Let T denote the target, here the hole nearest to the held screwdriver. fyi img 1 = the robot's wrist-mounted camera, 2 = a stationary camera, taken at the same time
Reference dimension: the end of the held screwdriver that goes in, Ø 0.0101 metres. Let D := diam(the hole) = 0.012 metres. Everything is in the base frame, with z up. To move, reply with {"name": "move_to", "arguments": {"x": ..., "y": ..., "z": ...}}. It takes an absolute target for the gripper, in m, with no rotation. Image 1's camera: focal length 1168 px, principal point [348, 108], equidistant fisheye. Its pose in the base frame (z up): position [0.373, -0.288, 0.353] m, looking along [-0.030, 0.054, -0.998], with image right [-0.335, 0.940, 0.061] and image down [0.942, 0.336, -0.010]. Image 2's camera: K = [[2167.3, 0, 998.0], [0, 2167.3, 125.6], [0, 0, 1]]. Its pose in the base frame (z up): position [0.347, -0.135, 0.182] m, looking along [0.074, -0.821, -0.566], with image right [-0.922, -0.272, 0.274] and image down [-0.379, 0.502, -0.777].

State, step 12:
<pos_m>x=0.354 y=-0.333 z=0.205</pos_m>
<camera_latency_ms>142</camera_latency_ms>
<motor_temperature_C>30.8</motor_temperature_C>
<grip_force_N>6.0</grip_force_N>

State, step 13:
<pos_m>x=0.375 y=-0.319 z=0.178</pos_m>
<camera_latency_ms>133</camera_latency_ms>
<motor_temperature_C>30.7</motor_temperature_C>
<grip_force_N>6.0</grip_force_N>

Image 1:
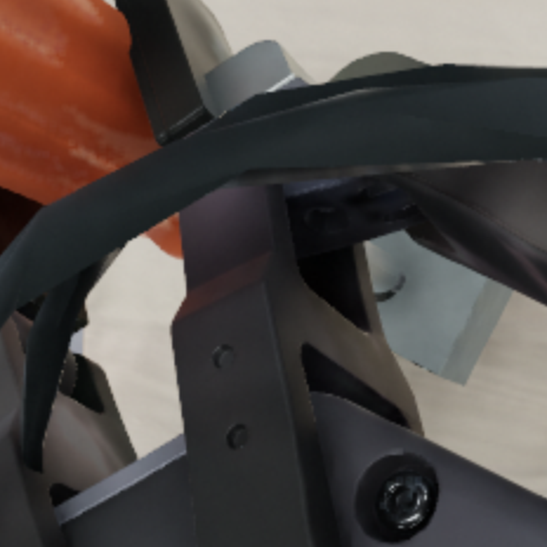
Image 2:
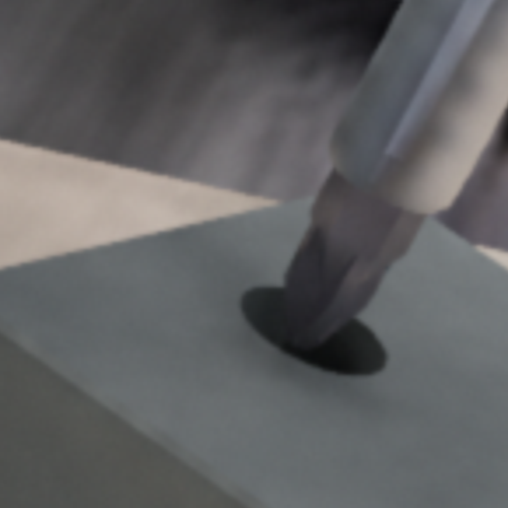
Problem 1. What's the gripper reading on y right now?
-0.319 m
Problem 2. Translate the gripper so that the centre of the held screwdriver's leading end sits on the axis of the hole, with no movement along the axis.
{"name": "move_to", "arguments": {"x": 0.376, "y": -0.325, "z": 0.176}}
